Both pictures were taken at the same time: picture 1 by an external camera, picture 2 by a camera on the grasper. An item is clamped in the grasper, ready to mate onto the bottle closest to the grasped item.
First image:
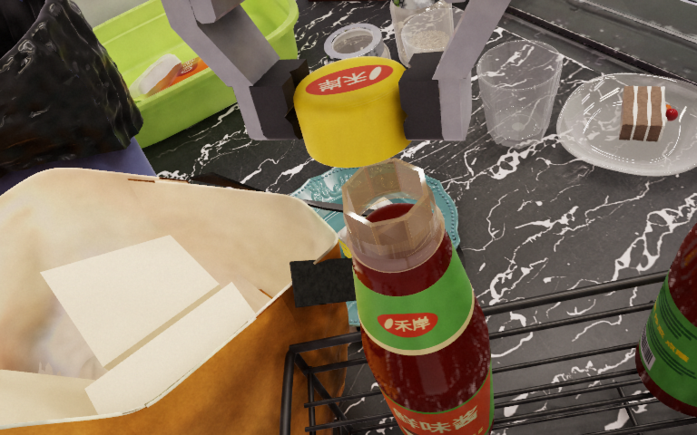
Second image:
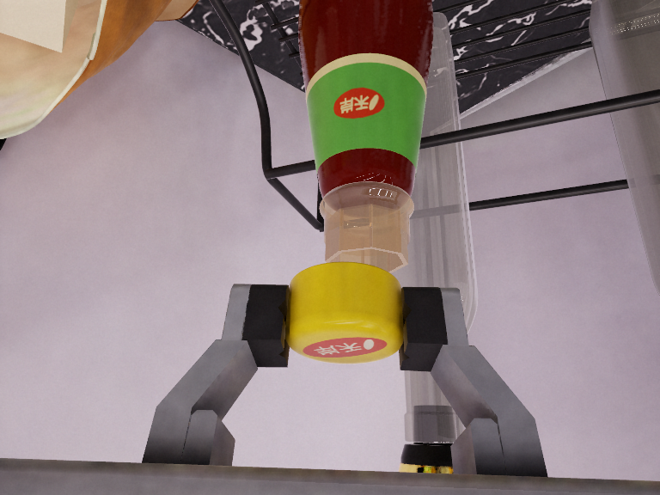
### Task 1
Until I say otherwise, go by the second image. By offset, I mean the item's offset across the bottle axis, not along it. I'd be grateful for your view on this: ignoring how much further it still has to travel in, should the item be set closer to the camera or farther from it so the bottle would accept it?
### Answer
farther
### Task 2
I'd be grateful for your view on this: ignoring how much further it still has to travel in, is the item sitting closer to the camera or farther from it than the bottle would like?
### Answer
closer
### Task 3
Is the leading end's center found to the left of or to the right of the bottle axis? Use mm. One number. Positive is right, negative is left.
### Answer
-6.4
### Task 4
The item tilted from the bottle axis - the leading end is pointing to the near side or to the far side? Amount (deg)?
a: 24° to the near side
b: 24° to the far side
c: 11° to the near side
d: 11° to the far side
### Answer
d
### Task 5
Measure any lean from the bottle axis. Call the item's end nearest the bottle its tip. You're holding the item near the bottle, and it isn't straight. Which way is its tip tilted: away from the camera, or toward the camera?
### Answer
away
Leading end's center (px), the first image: (360, 135)
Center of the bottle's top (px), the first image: (383, 190)
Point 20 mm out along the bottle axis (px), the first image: (369, 139)
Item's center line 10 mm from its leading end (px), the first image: (354, 103)
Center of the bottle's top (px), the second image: (366, 262)
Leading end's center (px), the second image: (345, 289)
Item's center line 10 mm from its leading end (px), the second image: (344, 322)
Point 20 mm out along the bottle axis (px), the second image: (367, 326)
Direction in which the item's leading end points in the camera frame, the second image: [0.04, -0.84, 0.54]
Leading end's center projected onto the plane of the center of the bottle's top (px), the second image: (345, 250)
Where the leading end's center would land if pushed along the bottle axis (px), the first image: (369, 164)
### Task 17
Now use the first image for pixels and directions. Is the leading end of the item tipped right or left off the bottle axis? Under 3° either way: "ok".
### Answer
Left
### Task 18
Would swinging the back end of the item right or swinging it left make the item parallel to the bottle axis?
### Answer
Left
